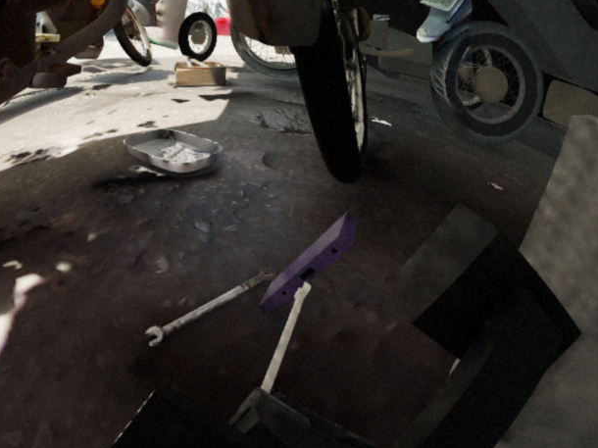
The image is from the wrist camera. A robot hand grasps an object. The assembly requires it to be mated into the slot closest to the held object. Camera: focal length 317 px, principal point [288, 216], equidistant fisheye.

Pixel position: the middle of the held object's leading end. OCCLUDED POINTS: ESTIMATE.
[304, 286]

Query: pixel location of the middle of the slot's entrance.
[307, 274]

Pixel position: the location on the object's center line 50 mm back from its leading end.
[288, 329]

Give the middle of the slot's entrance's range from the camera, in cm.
26.4 cm

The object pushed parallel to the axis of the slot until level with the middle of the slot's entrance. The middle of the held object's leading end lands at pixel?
[310, 271]

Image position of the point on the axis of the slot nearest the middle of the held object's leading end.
[301, 288]

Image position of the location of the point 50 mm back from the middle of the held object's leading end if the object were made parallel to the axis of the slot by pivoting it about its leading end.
[283, 333]

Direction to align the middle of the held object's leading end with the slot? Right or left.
left

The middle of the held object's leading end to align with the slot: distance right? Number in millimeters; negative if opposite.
-1.8

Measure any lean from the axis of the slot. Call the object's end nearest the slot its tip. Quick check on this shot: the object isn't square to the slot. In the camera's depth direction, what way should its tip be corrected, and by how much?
Toward the camera, 7.1°

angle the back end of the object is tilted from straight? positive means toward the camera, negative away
+7.1°

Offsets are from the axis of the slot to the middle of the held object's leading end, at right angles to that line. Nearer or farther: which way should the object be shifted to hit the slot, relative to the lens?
Farther

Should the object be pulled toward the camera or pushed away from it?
pushed

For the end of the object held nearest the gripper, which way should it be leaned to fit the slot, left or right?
left

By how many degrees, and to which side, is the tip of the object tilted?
1.8° to the left

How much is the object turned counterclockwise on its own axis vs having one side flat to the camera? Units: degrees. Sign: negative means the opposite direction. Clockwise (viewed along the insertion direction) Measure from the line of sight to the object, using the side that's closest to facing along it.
-19.6
